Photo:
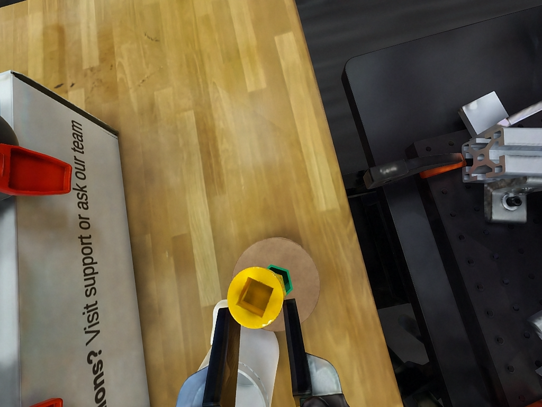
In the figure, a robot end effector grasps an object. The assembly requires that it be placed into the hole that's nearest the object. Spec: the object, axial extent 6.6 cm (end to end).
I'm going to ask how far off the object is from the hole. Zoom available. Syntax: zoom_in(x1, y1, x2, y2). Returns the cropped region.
zoom_in(180, 230, 340, 390)
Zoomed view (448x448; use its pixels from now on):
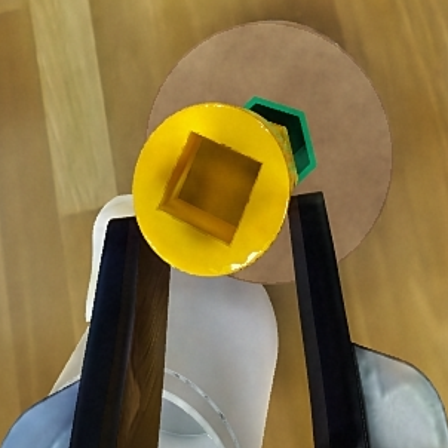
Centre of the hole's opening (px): x=266, y=149
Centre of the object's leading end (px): x=250, y=163

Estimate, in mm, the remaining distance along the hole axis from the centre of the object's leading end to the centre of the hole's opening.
Unclear from nearly end-on: probably 22 to 44 mm. A look from the side would help.
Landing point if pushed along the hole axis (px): x=257, y=143
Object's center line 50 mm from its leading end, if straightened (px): x=227, y=227

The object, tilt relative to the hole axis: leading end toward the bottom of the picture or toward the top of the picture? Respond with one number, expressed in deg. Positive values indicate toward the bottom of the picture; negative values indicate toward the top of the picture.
10

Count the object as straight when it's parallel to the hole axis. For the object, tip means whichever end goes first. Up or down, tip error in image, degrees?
Down 10°

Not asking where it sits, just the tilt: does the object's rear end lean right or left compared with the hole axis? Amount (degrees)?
Left, 1°

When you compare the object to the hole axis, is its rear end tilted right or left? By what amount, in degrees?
Left, 1°

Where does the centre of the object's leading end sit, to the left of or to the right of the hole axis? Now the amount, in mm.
Left, 3 mm

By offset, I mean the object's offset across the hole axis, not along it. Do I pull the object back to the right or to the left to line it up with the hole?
right

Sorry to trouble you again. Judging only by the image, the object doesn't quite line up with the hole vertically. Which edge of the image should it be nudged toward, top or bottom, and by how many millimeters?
Bottom, 2 mm

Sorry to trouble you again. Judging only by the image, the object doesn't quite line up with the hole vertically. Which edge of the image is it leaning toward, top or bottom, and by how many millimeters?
Top, 2 mm
